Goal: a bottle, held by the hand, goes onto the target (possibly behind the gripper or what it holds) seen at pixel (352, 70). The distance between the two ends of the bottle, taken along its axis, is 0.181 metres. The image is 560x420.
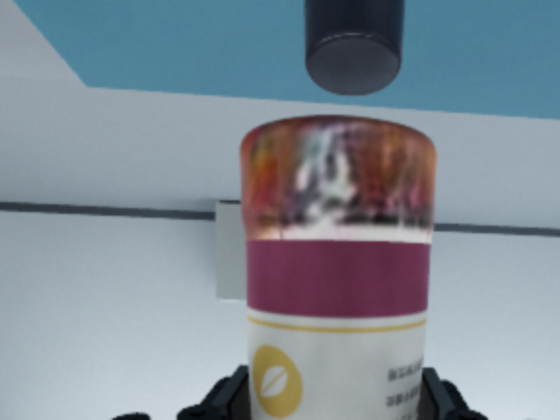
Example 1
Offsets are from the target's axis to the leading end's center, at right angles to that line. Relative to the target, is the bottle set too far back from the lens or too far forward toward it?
Too far back from the lens, 1.6 mm.
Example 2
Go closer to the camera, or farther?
Closer.
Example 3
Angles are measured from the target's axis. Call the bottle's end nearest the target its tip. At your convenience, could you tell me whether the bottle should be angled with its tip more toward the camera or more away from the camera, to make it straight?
Away
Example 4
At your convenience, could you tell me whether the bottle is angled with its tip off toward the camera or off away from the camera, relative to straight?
Toward
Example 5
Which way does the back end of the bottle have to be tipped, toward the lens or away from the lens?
Toward the lens
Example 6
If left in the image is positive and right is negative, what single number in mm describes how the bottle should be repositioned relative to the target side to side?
-4.0 mm
